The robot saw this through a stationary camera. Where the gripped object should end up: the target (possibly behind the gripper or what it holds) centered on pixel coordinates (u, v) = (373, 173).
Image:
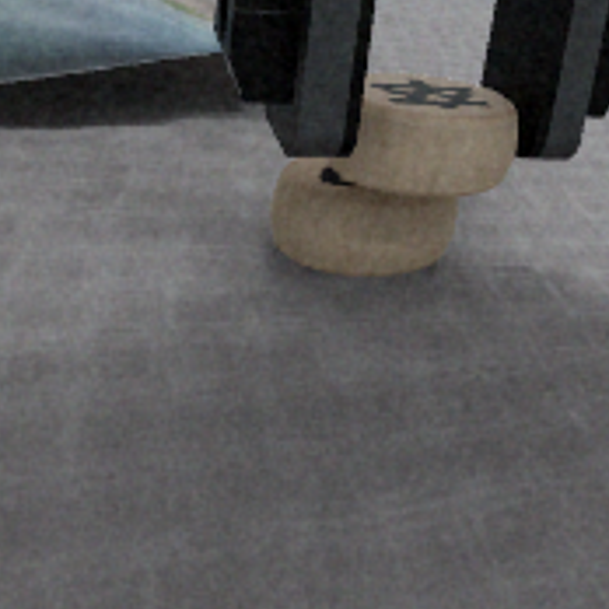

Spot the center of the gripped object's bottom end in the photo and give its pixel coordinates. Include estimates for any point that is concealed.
(418, 169)

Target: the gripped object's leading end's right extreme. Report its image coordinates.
(506, 178)

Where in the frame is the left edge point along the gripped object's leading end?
(324, 159)

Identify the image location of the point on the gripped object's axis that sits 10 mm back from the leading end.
(428, 98)

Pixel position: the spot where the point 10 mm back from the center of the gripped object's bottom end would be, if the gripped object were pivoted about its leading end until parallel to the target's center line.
(429, 99)

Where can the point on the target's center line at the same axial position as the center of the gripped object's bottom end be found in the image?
(377, 147)

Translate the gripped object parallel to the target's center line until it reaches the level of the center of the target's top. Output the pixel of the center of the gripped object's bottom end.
(413, 196)

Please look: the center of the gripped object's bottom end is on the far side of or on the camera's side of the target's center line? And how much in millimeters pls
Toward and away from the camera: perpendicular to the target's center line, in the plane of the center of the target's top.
7.2 mm to the camera's side

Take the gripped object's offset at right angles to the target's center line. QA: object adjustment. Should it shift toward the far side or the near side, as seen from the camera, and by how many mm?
Far side, 7.2 mm

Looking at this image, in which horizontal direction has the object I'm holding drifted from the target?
To the right.

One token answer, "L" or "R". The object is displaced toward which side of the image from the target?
R

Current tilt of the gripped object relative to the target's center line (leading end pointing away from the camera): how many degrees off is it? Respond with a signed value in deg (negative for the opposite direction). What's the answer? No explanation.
-1

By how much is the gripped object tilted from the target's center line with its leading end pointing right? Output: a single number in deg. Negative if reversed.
1
